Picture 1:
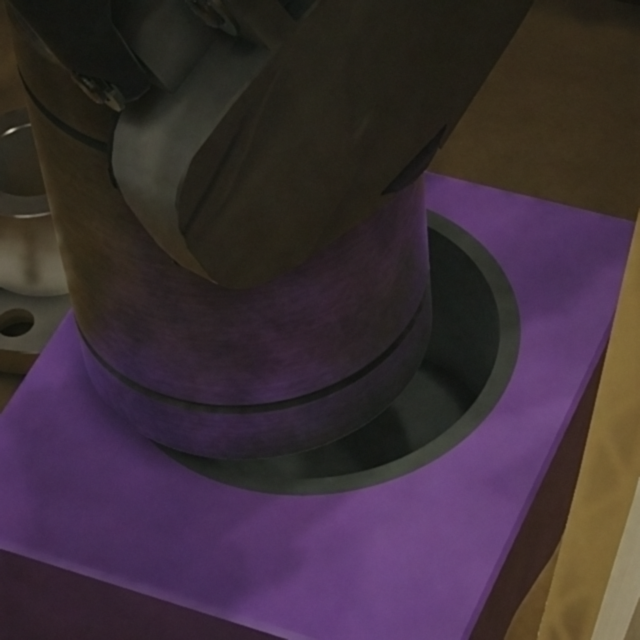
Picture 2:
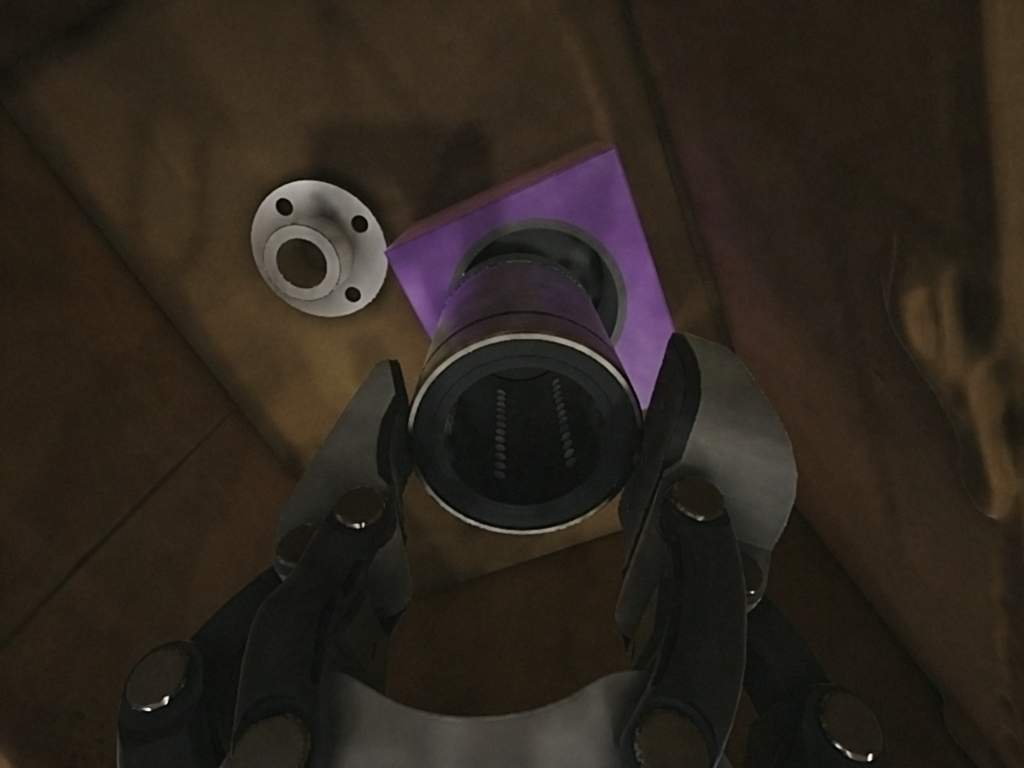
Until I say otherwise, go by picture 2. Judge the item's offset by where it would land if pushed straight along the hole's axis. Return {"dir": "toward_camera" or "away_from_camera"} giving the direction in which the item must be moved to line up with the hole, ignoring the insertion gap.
{"dir": "toward_camera"}
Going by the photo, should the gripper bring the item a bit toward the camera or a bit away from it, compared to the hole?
A bit toward the camera, 5 mm.
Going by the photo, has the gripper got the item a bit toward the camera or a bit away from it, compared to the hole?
A bit away from the camera, 5 mm.
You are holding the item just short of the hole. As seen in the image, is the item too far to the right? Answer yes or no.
No
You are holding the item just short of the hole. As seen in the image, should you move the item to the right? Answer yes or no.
Yes
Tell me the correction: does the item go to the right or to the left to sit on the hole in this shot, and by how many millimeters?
To the right, 7 millimeters
